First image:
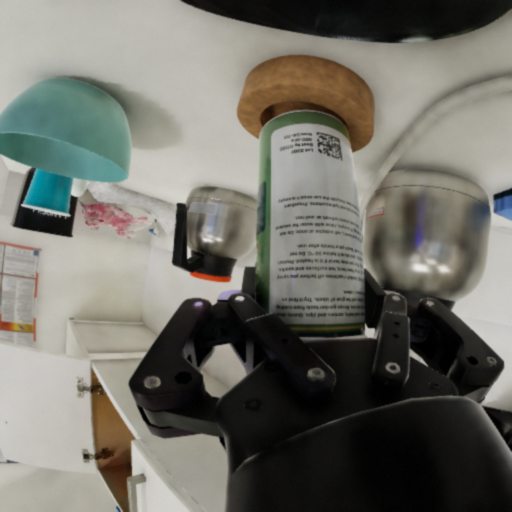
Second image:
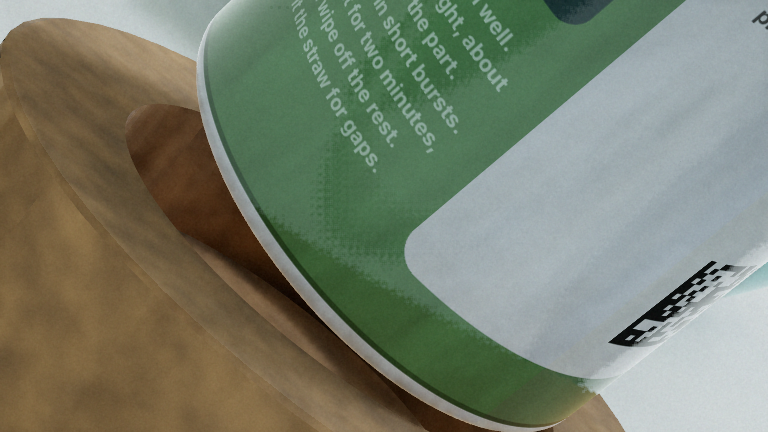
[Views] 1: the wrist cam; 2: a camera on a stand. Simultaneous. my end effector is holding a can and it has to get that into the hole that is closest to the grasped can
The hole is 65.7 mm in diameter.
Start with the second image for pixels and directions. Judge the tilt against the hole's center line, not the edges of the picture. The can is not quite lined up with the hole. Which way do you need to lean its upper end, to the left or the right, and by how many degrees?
To the left, 10°
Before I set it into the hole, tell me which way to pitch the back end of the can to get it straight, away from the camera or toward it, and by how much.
Away from the camera by 11°
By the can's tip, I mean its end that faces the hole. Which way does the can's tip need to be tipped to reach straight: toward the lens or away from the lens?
Toward the lens, by 11°.
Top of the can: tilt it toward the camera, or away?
Away
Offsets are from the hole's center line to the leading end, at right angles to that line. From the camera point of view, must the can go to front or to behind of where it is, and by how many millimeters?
To behind, 1 mm
